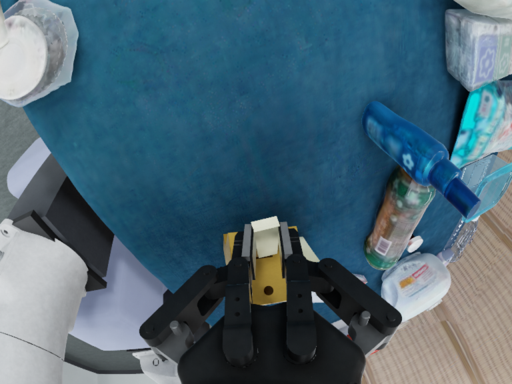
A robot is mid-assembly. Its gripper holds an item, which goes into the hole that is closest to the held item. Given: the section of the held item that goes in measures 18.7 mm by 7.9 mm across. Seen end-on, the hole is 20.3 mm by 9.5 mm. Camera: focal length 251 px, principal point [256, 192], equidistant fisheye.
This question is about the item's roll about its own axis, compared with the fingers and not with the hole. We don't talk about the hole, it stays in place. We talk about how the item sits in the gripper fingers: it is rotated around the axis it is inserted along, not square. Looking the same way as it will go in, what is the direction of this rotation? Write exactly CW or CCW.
CCW
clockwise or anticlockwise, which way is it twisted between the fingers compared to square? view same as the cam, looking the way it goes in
anticlockwise
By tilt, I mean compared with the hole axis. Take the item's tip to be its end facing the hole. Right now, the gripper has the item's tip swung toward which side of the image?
Right
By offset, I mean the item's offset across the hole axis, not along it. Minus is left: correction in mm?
-3.8 mm
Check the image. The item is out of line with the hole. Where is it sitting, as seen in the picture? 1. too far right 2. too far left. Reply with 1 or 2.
1
